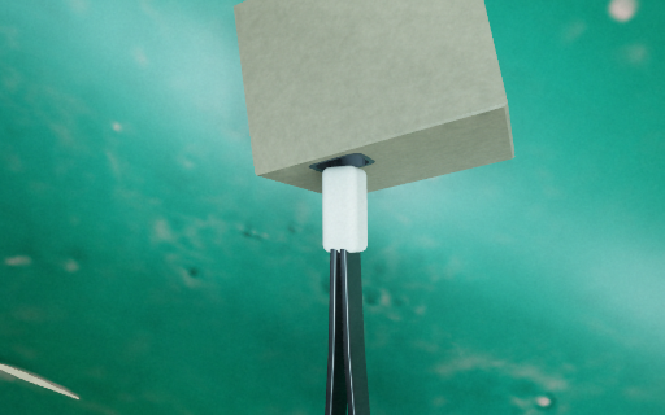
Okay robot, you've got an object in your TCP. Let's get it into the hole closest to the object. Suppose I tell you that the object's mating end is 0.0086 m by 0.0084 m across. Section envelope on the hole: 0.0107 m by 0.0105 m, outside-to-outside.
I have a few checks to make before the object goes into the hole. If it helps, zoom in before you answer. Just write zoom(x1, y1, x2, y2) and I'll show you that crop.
zoom(240, 150, 410, 320)
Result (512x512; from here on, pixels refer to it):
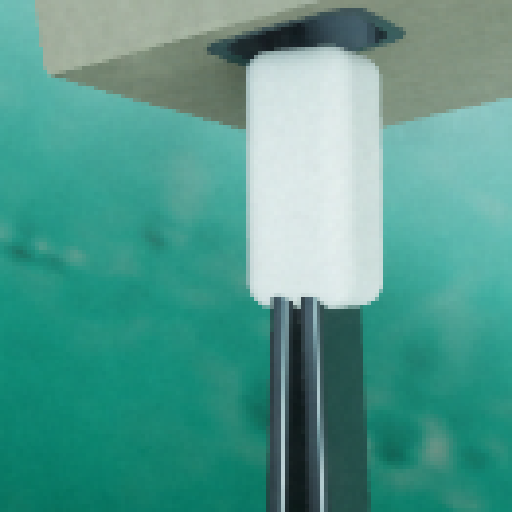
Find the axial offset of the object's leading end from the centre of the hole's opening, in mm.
1
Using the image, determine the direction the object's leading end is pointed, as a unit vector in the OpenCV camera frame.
[-0.01, -1.00, 0.07]
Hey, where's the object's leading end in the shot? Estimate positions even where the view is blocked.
[313, 52]
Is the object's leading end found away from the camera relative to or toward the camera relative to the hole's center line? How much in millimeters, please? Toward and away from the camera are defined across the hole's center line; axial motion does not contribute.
0 mm
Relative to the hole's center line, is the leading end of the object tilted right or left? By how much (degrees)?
8.5 degrees right
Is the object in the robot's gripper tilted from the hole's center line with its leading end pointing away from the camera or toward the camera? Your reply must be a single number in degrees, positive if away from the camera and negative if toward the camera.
-5.4
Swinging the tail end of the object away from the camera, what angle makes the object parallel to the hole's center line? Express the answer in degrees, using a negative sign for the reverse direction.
-5.4
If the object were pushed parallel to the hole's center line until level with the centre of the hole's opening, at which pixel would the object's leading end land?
[311, 40]
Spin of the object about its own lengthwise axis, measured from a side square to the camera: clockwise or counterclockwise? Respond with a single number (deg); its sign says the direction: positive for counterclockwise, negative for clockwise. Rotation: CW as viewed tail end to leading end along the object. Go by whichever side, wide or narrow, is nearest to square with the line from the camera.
+24.1
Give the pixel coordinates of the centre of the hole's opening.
[308, 41]
